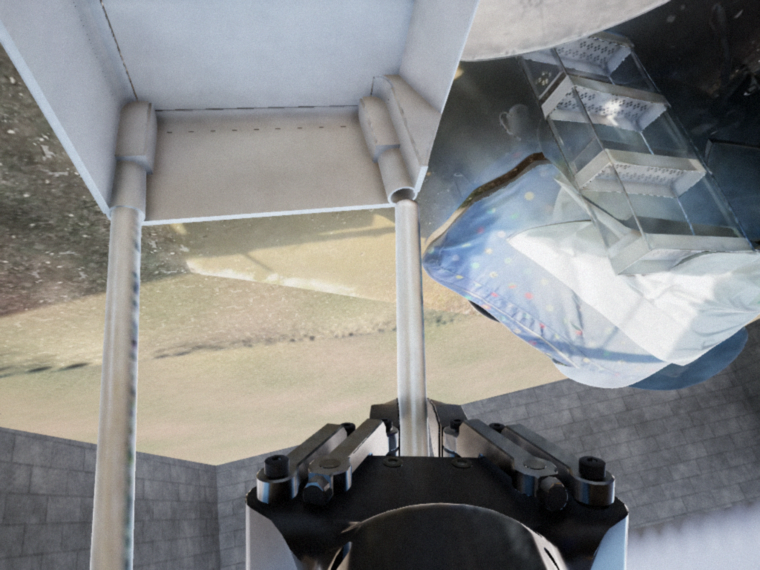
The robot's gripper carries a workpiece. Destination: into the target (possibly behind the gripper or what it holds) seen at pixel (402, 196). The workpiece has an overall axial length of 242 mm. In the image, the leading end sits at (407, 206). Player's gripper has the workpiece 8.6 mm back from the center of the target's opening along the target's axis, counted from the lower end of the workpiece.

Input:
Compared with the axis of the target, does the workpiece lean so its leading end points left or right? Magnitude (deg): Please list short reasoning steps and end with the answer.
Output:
Leading end at (407, 206)
50 mm back along its center line: (409, 282)
If it were straight, that would be at (427, 280)
The difference has a component of 18.6 px left
At about 1.85 px/mm, that's 18.6 / 1.85 = 10.1 mm
Its rear end leans asin(10.1 / 50) = 12° that way, so its leading end points right
So: Right, 12°
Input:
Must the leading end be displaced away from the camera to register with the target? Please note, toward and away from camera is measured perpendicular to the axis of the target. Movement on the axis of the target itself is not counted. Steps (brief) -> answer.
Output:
Leading end at (407, 206), target at (402, 196)
Gap along the axis ≈ 8.6 mm
Pushed straight in, it lands at (404, 194)
Its miss has a component of 1.6 px toward the camera
Scale that way ≈ 0.99 px/mm
Offset = 1.6 / 0.99 = 1.6 mm
So: Yes
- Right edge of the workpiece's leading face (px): (419, 204)
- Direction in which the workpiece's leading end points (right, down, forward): [0.00, -0.90, 0.43]
